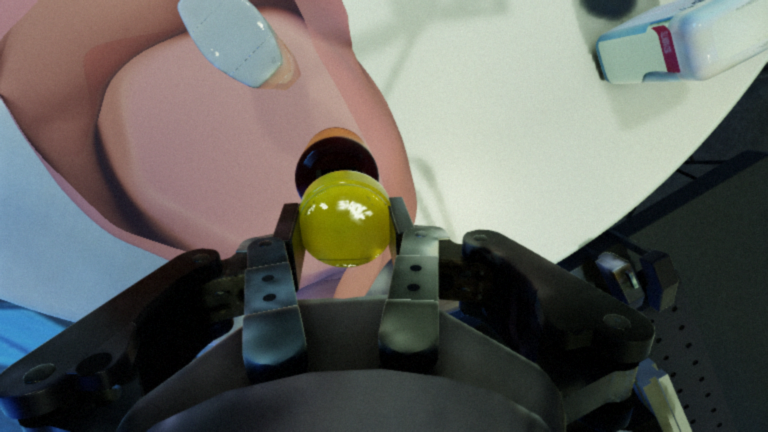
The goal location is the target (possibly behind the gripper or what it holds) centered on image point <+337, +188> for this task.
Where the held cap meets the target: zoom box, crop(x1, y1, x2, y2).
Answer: crop(270, 120, 440, 290)
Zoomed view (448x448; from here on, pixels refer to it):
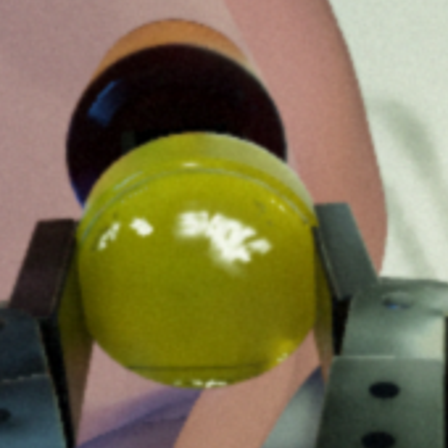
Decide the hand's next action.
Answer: Swing the held cap's tail end 13 degrees up in the image, pivoting on its leading end. Shift the held cap 3.4 mm left and 2.9 mm up in the image. Then slide it straight on.
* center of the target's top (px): (178, 180)
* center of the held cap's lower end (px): (200, 244)
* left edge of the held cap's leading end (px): (78, 246)
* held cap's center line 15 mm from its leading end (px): (200, 291)
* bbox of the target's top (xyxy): [98, 101, 257, 256]
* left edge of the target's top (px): (96, 182)
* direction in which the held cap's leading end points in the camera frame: [-0.08, -0.49, 0.87]
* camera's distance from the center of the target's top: 21.4 cm
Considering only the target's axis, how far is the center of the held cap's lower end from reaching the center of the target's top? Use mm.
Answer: Can't tell exactly when looking along the axis: about 32 to 55 mm. A side view would settle it.
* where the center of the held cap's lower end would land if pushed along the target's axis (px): (195, 194)
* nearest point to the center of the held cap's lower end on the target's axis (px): (179, 228)
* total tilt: 13 degrees
